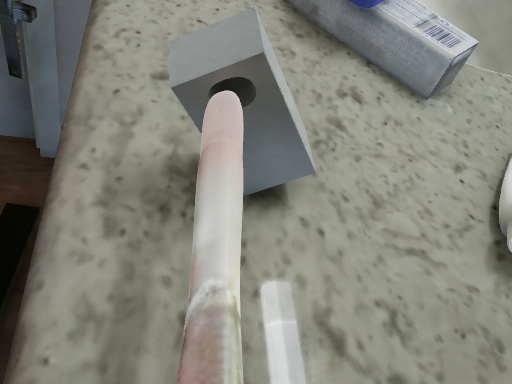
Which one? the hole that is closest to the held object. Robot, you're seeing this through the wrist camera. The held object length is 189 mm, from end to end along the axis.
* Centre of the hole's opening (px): [232, 94]
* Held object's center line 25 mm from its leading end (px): [221, 150]
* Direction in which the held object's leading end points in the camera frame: [-0.01, -0.72, 0.69]
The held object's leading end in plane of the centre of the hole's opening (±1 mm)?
Yes
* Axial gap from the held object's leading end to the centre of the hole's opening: 1 mm
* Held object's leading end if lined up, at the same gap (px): [232, 96]
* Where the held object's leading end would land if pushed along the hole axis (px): [224, 95]
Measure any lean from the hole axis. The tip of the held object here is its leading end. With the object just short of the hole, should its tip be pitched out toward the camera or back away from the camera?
Out toward the camera
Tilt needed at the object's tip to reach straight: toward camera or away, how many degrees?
Toward, 5°
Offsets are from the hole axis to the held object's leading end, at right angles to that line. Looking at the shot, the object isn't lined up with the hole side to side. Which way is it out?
Left
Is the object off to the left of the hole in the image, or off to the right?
It's off to the left.
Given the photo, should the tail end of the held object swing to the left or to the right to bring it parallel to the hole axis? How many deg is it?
5 deg right
